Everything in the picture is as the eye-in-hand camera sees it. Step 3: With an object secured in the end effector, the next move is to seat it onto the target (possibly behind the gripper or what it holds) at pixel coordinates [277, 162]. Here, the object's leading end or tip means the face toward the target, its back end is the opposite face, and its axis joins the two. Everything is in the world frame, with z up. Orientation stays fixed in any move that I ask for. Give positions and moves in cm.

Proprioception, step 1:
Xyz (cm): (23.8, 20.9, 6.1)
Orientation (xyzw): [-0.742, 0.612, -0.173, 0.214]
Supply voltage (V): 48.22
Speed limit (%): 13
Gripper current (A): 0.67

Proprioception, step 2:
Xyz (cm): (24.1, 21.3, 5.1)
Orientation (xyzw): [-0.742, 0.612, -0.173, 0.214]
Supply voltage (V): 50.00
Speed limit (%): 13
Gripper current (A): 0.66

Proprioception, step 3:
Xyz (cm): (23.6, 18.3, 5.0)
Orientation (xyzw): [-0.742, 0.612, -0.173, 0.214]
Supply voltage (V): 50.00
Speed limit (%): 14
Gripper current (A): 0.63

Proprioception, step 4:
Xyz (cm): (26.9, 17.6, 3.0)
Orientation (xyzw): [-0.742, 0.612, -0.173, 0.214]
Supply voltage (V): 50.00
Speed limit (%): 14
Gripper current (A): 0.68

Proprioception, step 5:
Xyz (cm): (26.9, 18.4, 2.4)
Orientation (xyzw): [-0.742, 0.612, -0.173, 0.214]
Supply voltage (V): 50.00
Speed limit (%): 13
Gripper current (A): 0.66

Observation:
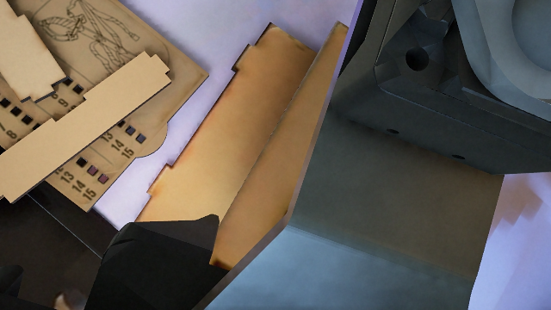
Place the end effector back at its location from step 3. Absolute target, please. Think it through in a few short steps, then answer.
Now at (26.9, 18.4, 2.4)
Move by (-3.3, -0.1, 2.6)
x: 26.9 - 3.3 = 23.6
y: 18.4 - 0.1 = 18.3
z: 2.4 + 2.6 = 5.0
Answer: (23.6, 18.3, 5.0)

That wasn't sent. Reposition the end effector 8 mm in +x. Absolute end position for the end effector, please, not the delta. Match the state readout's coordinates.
(27.7, 18.4, 2.4)

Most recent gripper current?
0.66 A
